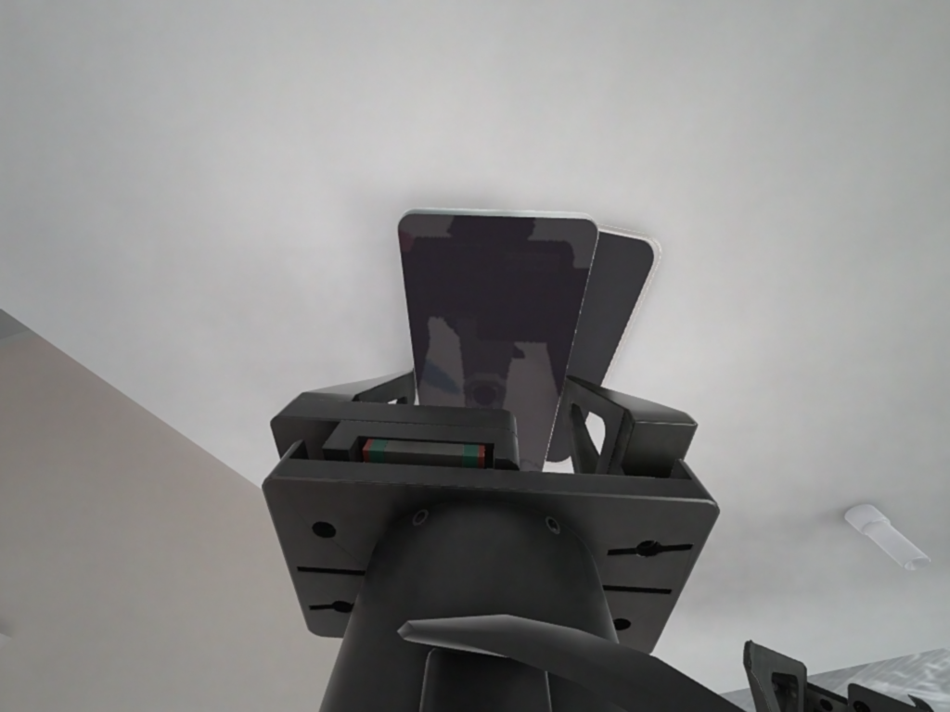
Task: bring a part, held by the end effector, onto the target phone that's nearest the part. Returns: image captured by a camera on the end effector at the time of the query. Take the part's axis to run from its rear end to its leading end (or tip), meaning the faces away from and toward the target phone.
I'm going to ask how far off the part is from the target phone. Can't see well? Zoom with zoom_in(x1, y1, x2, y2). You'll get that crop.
zoom_in(330, 100, 800, 570)
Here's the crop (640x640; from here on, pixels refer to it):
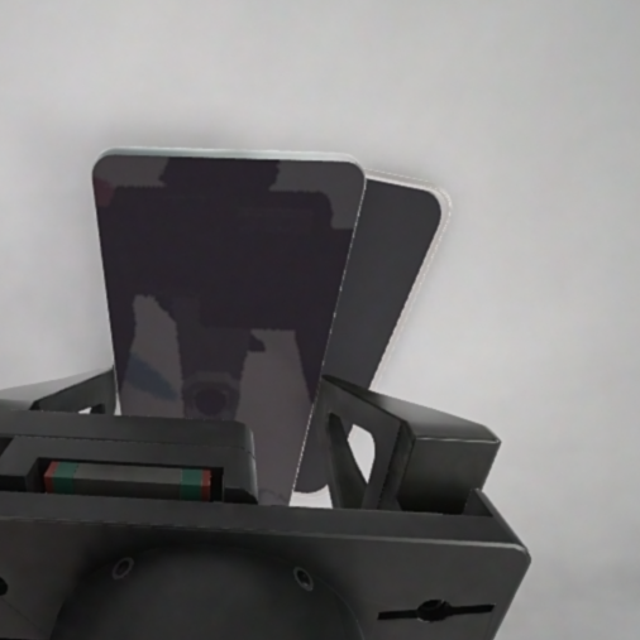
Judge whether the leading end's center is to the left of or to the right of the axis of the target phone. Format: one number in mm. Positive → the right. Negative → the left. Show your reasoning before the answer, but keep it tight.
Leading end at (215, 377), target phone at (295, 357)
Gap along the axis ≈ 17.7 mm
Pushed straight on, it lands at (216, 355)
Its miss has a component of 78.2 px to the left
Scale that way ≈ 2.39 px/mm
Offset = 78.2 / 2.39 = 32.7 mm
Answer: -32.7
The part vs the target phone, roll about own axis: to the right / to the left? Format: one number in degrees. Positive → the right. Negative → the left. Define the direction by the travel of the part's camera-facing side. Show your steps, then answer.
Across its leading end, its midline runs from (120, 373) to (312, 381)
Matched to the target phone, that would run from (120, 361) to (308, 392)
So it's rolled about 9° to the left
Answer: -9
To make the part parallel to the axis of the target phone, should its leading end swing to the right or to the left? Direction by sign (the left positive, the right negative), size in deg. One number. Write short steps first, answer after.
Leading end at (215, 377)
10 mm back along its center line: (215, 394)
If it were straight, that would be at (215, 391)
The difference has a component of 1.1 px to the left
At about 2.69 px/mm, that's 1.1 / 2.69 = 0.4 mm
Its rear end leans asin(0.4 / 10) = 2° that way, so its leading end points to the right
Answer: 2
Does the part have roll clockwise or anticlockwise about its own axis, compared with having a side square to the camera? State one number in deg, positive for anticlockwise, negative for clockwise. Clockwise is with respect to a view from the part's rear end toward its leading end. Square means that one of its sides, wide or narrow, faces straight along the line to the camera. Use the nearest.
-1
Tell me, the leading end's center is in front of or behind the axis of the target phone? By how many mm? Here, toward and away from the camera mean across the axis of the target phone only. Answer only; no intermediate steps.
in front, 6.8 mm
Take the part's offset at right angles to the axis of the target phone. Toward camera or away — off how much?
6.8 mm toward the camera.
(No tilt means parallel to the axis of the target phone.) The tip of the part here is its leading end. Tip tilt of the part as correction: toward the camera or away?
As correction, the tip should be tilted 9° away from the camera.
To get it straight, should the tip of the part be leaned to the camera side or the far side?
Lean it 9° to the far side.
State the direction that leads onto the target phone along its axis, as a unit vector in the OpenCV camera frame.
[0.04, -0.46, 0.89]
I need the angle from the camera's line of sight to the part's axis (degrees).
41°
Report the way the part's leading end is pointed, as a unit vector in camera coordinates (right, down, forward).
[0.05, -0.60, 0.80]
